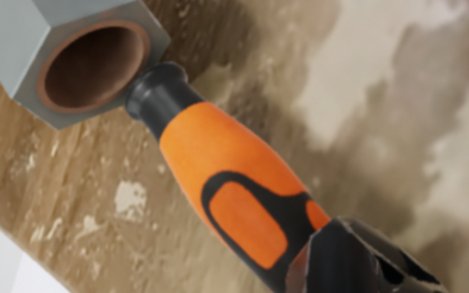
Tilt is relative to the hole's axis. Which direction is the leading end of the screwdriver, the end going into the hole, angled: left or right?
left
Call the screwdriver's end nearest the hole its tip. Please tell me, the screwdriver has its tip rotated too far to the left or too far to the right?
Too far to the left.
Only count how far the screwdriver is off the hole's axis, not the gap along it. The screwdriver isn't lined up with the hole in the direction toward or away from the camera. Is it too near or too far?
Too far
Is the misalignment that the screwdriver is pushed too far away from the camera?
Yes
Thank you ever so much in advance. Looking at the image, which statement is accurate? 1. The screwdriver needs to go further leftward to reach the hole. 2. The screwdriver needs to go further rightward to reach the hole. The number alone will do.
1
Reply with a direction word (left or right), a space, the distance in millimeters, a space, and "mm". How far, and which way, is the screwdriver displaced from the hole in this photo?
right 7.5 mm
